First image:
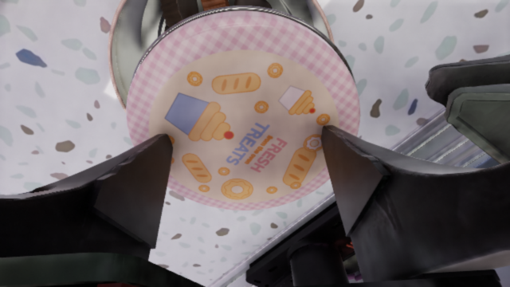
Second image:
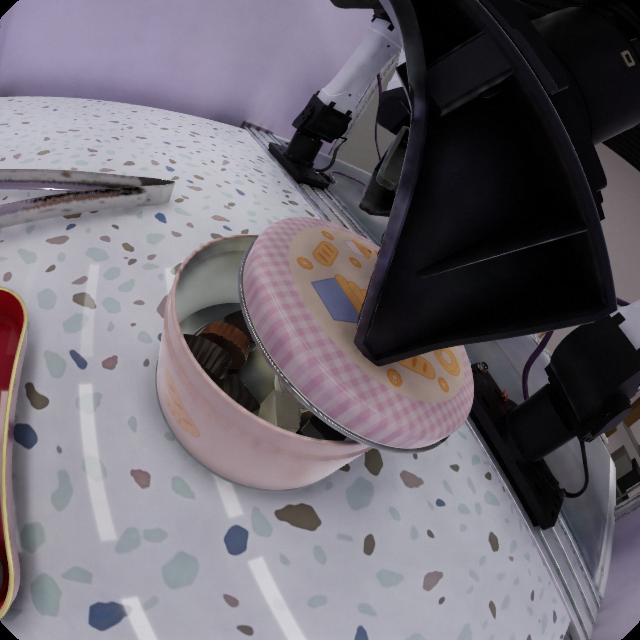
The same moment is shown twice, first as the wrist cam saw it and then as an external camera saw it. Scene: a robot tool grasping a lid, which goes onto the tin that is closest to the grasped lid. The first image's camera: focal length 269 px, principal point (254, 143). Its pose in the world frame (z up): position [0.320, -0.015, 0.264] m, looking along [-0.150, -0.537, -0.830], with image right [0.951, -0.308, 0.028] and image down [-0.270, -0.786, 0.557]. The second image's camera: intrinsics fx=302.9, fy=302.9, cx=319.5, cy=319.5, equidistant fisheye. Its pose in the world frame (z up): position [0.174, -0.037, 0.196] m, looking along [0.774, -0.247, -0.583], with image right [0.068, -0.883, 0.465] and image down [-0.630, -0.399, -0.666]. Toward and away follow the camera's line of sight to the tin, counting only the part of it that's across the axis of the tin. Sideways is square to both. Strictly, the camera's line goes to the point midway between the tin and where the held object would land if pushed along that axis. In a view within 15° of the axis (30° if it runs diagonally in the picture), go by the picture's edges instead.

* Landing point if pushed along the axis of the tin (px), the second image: (360, 331)
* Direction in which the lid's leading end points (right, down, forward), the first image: [-0.03, -0.62, 0.78]
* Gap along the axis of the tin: 7.7 mm
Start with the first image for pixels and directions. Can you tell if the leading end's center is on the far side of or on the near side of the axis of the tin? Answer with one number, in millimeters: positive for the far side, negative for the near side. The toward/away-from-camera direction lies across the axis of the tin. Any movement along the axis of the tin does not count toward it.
24.0
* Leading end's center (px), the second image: (368, 322)
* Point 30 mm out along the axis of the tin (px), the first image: (220, 105)
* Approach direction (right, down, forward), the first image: [-0.03, -0.56, 0.83]
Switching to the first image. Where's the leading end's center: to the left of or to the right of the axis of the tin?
Right
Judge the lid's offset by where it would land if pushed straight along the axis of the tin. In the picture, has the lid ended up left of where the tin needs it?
No
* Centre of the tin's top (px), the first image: (224, 83)
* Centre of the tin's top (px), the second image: (311, 314)
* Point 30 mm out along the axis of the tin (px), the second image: (343, 267)
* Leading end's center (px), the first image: (245, 126)
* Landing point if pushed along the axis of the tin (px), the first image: (245, 120)
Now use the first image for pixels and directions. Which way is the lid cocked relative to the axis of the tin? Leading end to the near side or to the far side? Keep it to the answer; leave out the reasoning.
Near side
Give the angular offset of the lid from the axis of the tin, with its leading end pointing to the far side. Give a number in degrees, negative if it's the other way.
-4
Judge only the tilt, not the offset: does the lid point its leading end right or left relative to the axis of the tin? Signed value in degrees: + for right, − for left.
-1
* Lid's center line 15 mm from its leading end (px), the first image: (245, 141)
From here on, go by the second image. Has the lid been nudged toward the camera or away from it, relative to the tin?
Away from it
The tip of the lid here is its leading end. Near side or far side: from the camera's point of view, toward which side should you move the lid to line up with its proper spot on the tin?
Near side
